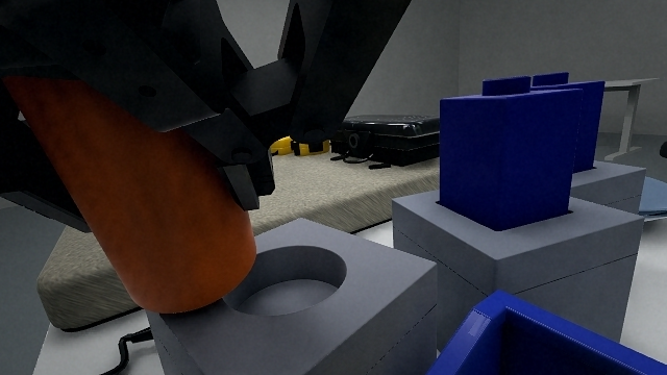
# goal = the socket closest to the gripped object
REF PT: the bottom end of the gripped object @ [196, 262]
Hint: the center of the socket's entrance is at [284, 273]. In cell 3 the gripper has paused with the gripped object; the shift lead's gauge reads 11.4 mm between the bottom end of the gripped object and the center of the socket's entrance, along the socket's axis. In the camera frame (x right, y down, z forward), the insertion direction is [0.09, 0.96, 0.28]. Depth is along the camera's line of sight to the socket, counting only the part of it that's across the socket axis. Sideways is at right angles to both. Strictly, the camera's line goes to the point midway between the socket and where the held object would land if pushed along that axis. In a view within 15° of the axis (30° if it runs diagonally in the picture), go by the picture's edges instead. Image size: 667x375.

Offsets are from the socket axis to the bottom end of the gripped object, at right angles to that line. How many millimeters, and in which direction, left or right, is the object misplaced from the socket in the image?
33 mm, left
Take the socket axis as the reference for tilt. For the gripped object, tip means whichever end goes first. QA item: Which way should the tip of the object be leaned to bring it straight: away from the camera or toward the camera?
The tip should be leaned 16° toward the camera.
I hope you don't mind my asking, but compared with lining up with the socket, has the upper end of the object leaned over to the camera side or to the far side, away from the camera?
Camera side
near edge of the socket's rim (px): [300, 309]
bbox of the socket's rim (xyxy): [220, 245, 346, 314]
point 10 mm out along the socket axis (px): [281, 252]
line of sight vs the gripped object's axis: 49°
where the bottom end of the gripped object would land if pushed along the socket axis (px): [201, 286]
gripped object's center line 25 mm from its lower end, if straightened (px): [182, 203]
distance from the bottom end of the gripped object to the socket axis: 0.034 m
